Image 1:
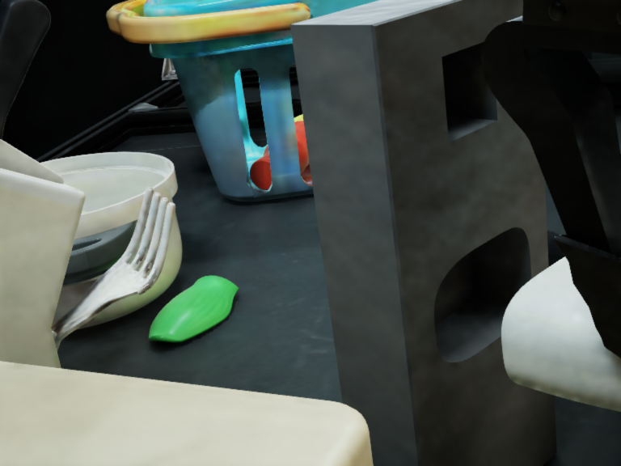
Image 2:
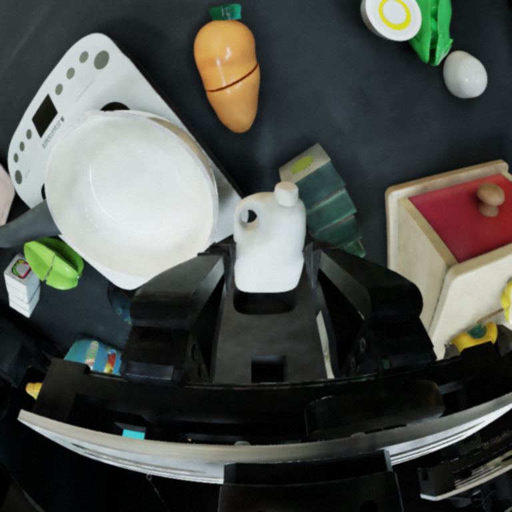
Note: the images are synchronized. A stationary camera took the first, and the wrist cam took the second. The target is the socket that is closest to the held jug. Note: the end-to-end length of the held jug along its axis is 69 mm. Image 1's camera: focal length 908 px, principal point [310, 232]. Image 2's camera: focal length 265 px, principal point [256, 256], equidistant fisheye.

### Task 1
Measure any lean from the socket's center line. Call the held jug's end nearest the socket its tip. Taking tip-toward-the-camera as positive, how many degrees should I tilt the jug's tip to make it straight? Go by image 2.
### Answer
2.2 degrees

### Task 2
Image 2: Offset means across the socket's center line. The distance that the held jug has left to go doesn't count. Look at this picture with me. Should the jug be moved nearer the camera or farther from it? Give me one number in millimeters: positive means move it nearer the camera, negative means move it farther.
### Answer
+2 mm

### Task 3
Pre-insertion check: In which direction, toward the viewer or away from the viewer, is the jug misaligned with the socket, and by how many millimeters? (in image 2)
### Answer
Away from the viewer, 2 mm

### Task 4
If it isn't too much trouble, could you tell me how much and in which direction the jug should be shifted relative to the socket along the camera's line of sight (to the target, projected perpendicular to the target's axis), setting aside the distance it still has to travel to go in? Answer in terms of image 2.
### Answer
2 mm toward the camera
